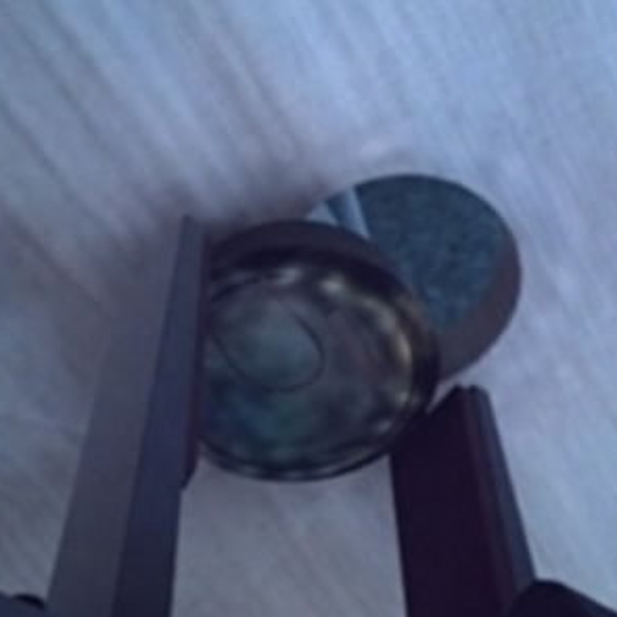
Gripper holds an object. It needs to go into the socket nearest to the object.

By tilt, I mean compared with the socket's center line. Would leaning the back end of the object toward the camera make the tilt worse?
No
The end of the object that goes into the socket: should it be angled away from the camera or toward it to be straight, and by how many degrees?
Away from the camera, 3°
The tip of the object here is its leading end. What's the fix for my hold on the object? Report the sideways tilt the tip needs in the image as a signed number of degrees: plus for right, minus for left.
-5°
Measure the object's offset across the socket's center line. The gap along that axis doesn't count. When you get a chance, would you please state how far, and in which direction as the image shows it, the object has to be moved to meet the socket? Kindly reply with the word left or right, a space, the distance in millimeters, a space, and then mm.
right 19.0 mm
